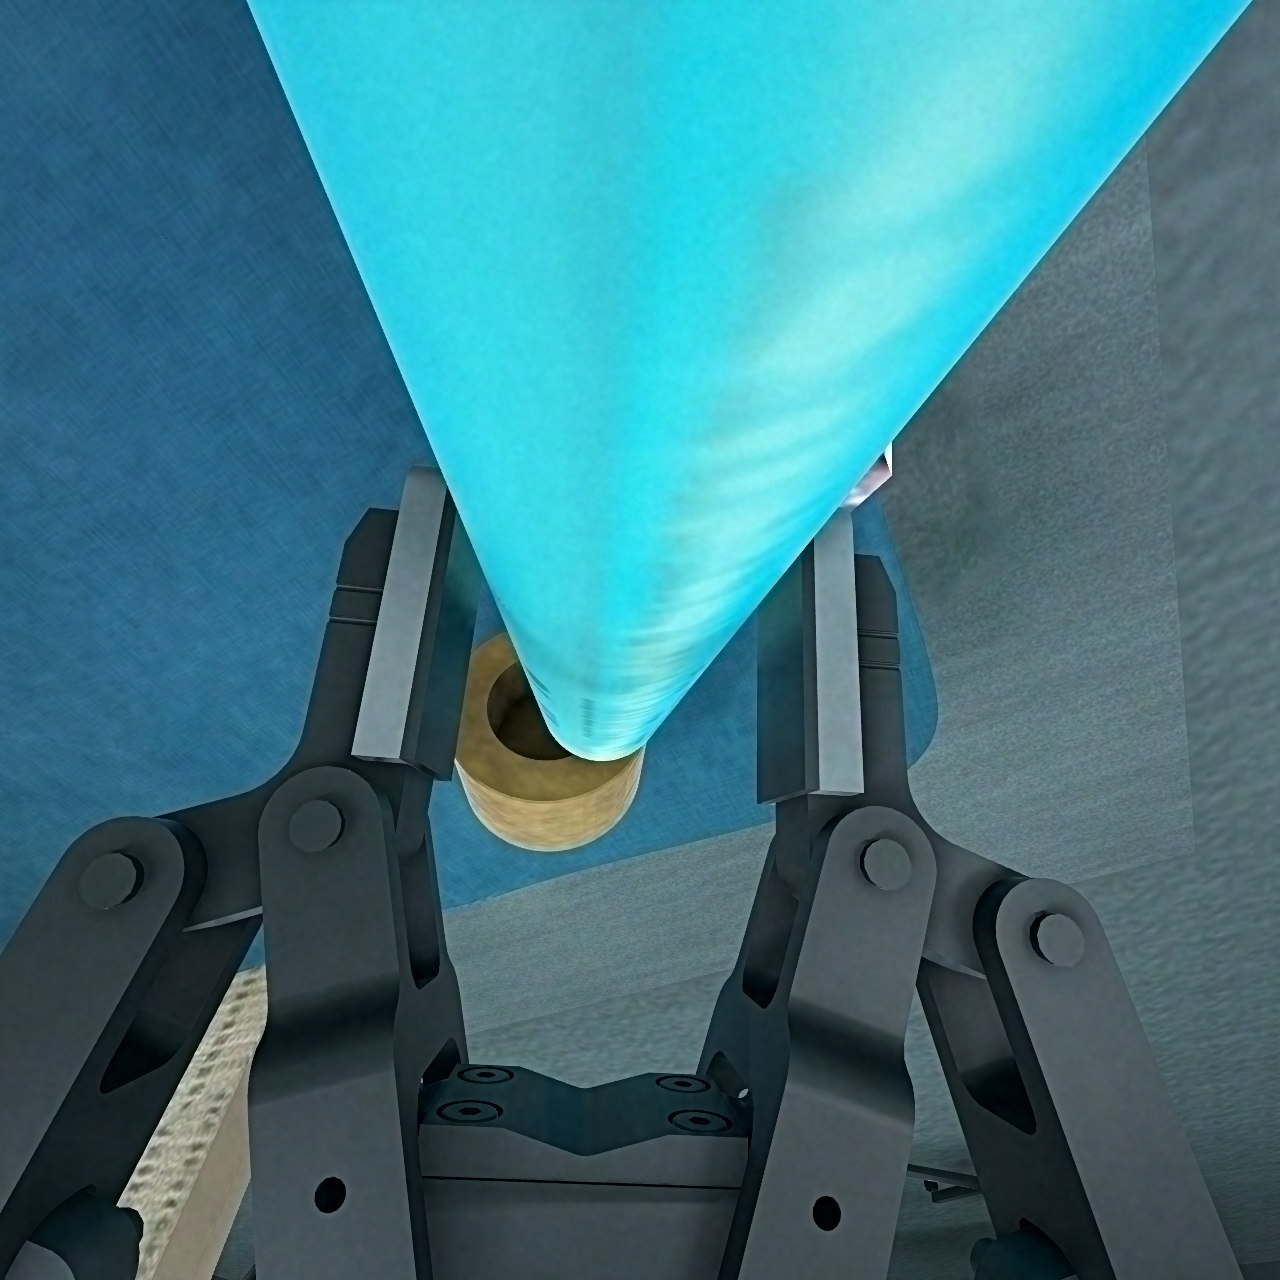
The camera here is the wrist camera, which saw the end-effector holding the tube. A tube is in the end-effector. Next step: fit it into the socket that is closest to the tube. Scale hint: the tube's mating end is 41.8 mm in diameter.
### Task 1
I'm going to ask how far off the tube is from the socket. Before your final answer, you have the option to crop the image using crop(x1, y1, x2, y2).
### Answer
crop(170, 200, 950, 980)
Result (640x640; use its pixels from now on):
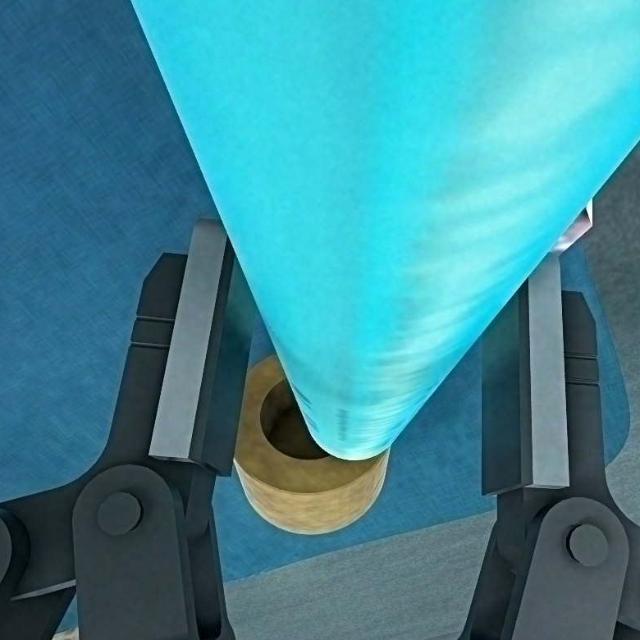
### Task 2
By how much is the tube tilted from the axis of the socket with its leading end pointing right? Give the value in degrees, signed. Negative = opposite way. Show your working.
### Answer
Leading end at (354, 411)
50 mm back along its center line: (358, 387)
If it were straight, that would be at (358, 342)
The difference has a component of 1.7 px left
At about 2.86 px/mm, that's 1.7 / 2.86 = 0.6 mm
Its back end leans asin(0.6 / 50) = 1° that way, so its leading end points right
=> 1
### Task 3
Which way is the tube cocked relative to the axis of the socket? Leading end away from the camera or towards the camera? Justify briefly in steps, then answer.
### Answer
Leading end at (354, 411)
50 mm back along its center line: (358, 387)
If it were straight, that would be at (358, 342)
The difference has a component of 40.2 px towards the camera
At about 2.38 px/mm, that's 40.2 / 2.38 = 16.9 mm
Its back end leans asin(16.9 / 50) = 20° that way, so its leading end points away from the camera
=> Away
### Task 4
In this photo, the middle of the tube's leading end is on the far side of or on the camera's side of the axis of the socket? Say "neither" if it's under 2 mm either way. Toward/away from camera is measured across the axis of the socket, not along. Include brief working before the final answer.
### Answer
Leading end at (354, 411), socket at (310, 413)
Gap along the axis ≈ 11.3 mm
Pushed straight in, it lands at (353, 423)
Its miss has a component of 10.8 px towards the camera
Scale that way ≈ 1.98 px/mm
Offset = 10.8 / 1.98 = 5.5 mm
=> Camera's side
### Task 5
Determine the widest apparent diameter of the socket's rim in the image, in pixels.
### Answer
101 px
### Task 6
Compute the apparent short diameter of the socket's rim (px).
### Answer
87 px
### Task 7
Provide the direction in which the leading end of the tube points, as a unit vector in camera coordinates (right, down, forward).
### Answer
[-0.08, 0.25, 0.97]
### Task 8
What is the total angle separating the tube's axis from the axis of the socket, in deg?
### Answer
20 degrees
